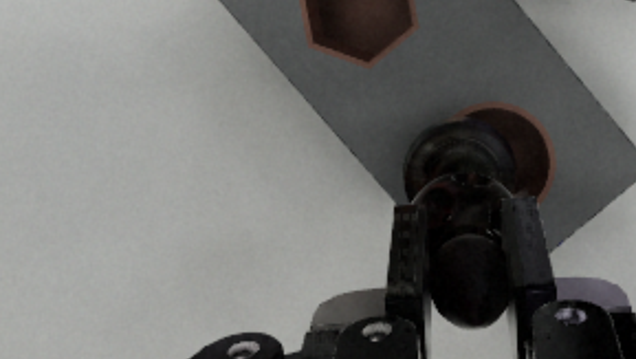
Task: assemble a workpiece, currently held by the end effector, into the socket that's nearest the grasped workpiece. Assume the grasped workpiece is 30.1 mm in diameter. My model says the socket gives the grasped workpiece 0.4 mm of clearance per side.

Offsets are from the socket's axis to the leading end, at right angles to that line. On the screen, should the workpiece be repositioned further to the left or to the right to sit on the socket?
It should be repositioned further to the right.
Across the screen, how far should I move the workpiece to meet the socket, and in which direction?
9.0 mm to the right
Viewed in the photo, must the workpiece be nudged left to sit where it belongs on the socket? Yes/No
No
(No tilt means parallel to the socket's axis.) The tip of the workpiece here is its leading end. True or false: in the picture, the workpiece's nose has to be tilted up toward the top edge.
False
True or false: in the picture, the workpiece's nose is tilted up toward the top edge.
True
